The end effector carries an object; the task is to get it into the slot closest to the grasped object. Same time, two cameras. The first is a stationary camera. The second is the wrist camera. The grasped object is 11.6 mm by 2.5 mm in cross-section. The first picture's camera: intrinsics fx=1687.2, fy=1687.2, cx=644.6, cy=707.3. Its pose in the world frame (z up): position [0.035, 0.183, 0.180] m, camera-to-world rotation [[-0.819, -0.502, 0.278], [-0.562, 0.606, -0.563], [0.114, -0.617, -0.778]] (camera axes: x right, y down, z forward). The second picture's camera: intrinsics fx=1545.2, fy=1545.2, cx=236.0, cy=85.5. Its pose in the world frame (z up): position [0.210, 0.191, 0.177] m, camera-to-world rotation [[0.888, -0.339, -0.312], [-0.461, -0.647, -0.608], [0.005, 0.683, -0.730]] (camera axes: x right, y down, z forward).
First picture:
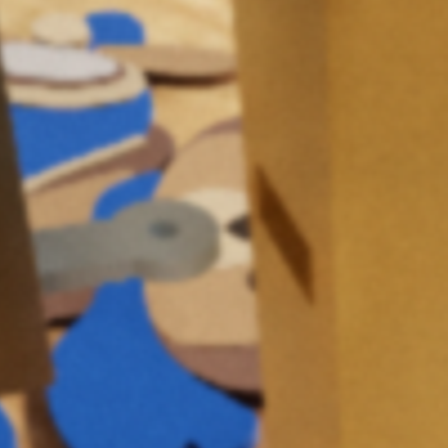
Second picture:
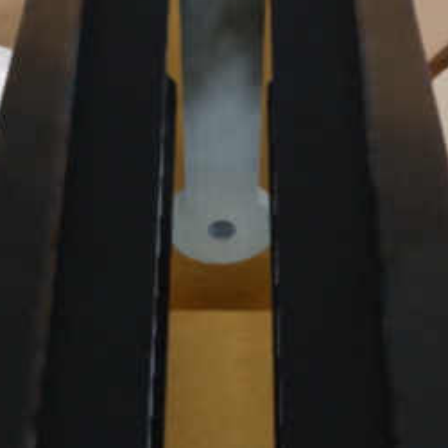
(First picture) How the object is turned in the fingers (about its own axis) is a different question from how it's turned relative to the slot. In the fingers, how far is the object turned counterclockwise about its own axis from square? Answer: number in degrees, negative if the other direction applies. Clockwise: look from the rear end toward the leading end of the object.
2
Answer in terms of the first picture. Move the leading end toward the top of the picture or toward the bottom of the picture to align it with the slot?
Down
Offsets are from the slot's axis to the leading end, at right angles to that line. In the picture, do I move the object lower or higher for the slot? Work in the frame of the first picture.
Move it lower in the picture.
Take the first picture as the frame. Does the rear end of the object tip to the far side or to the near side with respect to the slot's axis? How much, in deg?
Near side, 1°
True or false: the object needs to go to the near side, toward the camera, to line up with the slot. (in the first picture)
False
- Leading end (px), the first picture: (217, 230)
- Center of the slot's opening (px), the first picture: (284, 234)
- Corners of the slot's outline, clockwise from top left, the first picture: (255, 159), (310, 249), (313, 310), (260, 219)
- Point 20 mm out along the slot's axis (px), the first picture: (103, 271)
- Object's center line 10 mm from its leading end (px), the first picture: (125, 247)
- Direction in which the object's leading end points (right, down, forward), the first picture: [0.88, -0.28, 0.39]
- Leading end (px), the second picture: (221, 255)
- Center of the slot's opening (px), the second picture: (218, 283)
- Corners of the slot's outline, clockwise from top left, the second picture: (146, 256), (292, 257), (294, 311), (143, 310)
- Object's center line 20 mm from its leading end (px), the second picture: (221, 130)
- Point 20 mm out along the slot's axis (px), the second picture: (219, 162)
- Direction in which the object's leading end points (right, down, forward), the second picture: [-0.01, 0.71, 0.70]
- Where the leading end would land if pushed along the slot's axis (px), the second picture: (221, 297)
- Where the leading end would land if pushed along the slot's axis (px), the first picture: (282, 217)
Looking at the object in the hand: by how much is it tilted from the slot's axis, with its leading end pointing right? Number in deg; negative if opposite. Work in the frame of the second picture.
0
